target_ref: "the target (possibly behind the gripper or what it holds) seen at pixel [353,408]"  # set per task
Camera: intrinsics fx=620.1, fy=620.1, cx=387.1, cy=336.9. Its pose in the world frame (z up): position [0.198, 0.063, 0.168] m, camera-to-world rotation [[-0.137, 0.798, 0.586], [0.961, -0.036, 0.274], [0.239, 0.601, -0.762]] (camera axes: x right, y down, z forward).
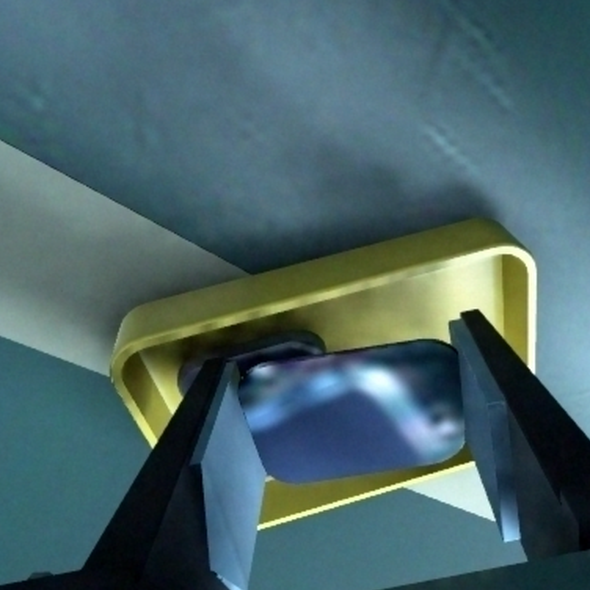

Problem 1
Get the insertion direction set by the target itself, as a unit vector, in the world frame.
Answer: [0.00, 0.00, -1.00]
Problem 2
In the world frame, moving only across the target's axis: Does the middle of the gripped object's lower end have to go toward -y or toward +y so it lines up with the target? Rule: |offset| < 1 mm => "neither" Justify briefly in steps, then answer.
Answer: Move to the right ≈ -0.6 mm, along [-0.30, 0.95, 0.00]
Move further from the camera ≈ 9.1 mm, along [0.95, 0.30, 0.00]
y: -0.6 × 0.95 + 9.1 × 0.3 = 2.2 mm
Answer: +y
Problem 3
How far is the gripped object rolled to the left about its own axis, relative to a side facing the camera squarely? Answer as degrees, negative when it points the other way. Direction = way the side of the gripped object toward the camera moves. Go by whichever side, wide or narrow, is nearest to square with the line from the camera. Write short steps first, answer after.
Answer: Across its leading end, its midline runs from (254, 428) to (460, 397)
Square to the camera, that would run from (252, 423) to (460, 402)
So it's rolled about 4° to the left
Answer: +4
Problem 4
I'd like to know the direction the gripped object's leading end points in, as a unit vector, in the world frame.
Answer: [-0.03, 0.13, -0.99]
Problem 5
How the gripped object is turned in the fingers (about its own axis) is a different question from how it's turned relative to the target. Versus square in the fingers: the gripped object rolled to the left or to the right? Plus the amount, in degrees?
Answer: 2° right
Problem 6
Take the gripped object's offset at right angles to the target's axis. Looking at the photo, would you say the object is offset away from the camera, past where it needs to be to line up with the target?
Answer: No
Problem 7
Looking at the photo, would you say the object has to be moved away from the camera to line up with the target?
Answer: Yes
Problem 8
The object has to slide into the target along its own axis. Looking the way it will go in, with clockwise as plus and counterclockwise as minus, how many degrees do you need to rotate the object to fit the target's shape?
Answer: -2°
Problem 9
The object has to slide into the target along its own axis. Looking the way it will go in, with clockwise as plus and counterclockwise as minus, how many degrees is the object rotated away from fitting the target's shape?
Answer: +2°
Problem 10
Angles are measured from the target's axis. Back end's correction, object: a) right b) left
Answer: a
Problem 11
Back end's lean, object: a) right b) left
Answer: b
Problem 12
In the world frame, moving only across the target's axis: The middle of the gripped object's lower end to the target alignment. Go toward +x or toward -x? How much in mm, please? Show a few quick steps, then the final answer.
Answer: Move to the right ≈ -0.6 mm, along [-0.30, 0.95, 0.00]
Move further from the camera ≈ 9.1 mm, along [0.95, 0.30, 0.00]
x: -0.6 × -0.3 + 9.1 × 0.95 = 8.8 mm
Answer: 8.8 mm +x
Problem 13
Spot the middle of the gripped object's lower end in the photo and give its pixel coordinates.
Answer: (357, 412)
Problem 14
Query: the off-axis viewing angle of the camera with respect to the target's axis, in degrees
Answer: 46
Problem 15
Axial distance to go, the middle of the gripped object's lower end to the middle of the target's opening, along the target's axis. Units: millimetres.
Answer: 10.5 mm
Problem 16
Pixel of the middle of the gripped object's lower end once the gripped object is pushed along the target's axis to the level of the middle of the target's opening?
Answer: (348, 381)
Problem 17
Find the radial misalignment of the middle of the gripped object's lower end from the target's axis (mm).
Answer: 9.1
